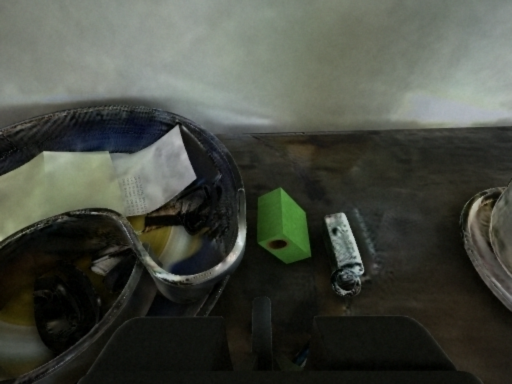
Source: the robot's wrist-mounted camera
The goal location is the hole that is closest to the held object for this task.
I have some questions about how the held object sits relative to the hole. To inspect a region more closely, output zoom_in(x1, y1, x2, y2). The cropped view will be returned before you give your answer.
zoom_in(170, 164, 390, 384)
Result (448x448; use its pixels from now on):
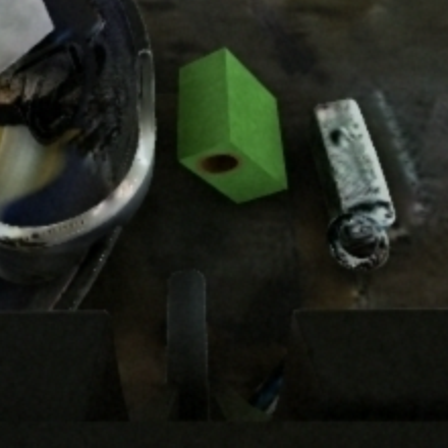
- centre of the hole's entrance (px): [219, 164]
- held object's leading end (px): [186, 273]
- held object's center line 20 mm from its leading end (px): [186, 345]
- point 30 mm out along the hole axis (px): [222, 245]
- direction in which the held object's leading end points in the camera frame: [0.01, -0.76, 0.64]
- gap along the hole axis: 38.6 mm
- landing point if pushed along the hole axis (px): [187, 165]
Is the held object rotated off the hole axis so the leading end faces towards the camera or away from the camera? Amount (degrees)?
2° towards
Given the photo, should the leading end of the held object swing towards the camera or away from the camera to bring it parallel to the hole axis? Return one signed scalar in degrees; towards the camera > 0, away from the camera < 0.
-2
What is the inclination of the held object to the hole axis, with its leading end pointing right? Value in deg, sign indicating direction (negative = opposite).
-1
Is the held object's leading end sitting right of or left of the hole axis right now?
left
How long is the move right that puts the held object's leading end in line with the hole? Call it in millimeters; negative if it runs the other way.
+11.6
